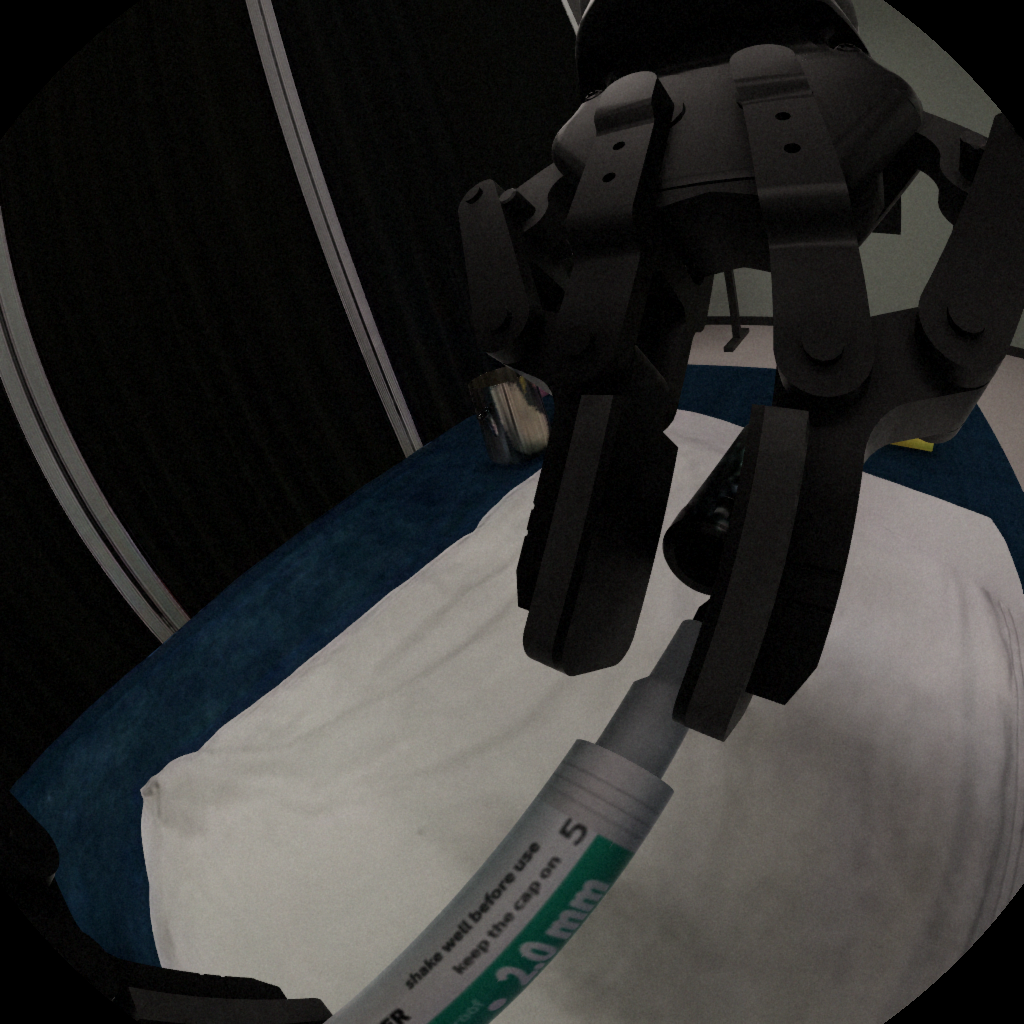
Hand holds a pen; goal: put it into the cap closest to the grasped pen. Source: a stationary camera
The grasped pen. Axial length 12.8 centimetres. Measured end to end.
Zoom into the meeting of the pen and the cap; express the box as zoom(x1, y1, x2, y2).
zoom(600, 400, 870, 670)
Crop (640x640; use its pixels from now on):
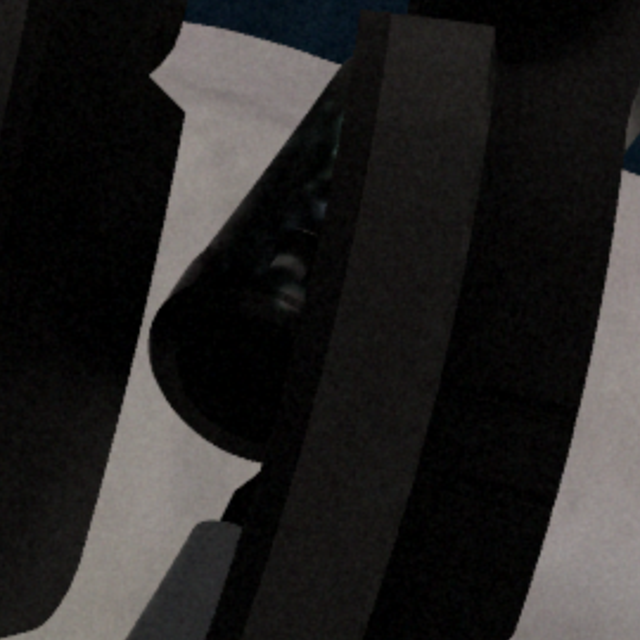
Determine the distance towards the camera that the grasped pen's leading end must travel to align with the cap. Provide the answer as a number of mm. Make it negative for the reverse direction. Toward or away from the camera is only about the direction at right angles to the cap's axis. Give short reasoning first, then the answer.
Leading end at [269, 475], cap at [250, 381]
Gap along the axis ≈ 1.1 mm
Pushed straight in, it lands at [274, 465]
Its miss has a component of 62.5 px away from the camera
Scale that way ≈ 9.61 px/mm
Offset = 62.5 / 9.61 = 6.5 mm
Final answer: 6.5
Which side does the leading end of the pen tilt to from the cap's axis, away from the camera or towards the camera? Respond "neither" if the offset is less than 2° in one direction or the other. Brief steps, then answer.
If it were straight, the pen would be seen about 50° from end-on
It's seen about 58° from end-on
Its rear end leans 58 - 50 = 8° away from the camera, so its leading end points towards the camera
Final answer: towards
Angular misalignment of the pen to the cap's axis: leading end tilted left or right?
left
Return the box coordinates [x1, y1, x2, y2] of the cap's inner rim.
[177, 312, 328, 444]
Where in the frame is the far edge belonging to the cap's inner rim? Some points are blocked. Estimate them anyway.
[226, 432]
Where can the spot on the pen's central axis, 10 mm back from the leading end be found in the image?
[215, 590]
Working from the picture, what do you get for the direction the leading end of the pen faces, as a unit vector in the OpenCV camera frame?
[0.58, -0.67, 0.46]
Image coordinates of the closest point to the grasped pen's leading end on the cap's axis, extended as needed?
[245, 391]
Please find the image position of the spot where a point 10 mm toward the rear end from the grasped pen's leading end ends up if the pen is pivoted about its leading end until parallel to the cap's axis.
[215, 577]
